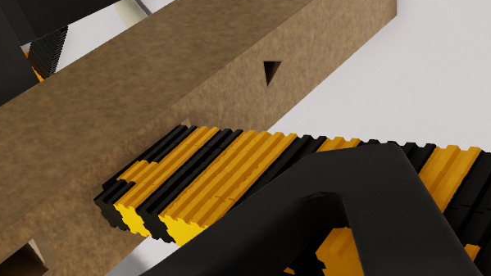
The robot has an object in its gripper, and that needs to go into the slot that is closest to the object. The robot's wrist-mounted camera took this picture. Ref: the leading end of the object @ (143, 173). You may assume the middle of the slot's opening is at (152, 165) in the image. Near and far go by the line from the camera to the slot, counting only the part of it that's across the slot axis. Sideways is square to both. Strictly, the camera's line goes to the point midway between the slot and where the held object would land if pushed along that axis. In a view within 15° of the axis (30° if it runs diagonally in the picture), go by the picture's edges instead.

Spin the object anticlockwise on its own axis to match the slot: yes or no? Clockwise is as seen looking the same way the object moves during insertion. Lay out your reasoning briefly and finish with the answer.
Across its leading end, its midline runs from (100, 212) to (182, 139)
Matched to the slot, that would run from (99, 211) to (182, 140)
So it's rolled about 2° anticlockwise
Answer: No
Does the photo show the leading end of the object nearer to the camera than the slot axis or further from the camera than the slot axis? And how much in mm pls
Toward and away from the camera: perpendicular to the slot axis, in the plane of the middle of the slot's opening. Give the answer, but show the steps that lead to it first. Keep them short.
Leading end at (143, 173), slot at (152, 165)
Gap along the axis ≈ 6.6 mm
Pushed straight in, it lands at (121, 162)
Its miss has a component of 28.2 px nearer to the camera
Scale that way ≈ 3.28 px/mm
Offset = 28.2 / 3.28 = 8.6 mm
Answer: 8.6 mm nearer
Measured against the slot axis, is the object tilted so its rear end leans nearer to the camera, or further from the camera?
Nearer
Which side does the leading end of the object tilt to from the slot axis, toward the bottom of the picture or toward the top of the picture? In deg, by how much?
11° down
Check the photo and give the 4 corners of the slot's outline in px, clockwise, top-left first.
(101, 185), (188, 117), (196, 148), (113, 216)
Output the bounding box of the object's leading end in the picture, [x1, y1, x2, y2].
[91, 125, 188, 226]
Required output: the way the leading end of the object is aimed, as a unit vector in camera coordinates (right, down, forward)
[-0.72, -0.02, 0.69]
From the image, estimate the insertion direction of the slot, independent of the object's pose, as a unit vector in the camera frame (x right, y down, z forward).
[-0.76, -0.28, 0.58]
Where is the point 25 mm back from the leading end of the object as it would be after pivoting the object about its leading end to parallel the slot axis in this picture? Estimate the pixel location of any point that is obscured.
(240, 224)
